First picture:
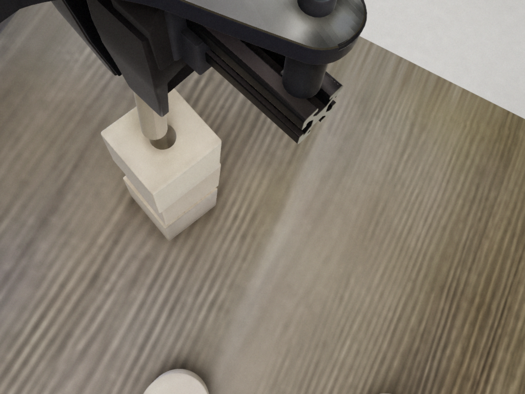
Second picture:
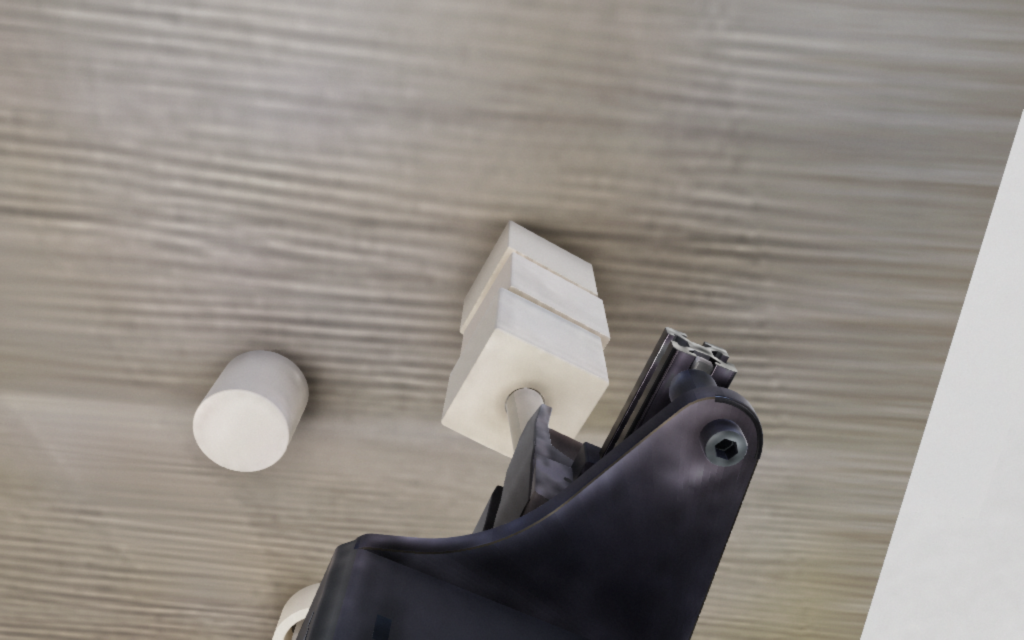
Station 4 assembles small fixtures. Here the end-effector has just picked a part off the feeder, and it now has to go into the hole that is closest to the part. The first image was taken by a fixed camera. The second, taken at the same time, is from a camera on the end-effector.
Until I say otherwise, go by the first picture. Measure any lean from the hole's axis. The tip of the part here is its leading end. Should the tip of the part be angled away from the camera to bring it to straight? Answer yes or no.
yes
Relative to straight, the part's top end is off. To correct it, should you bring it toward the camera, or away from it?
toward
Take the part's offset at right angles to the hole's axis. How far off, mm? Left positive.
2 mm
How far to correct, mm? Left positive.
-2 mm
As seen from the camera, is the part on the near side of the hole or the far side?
far
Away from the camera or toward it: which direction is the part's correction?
Toward the camera.
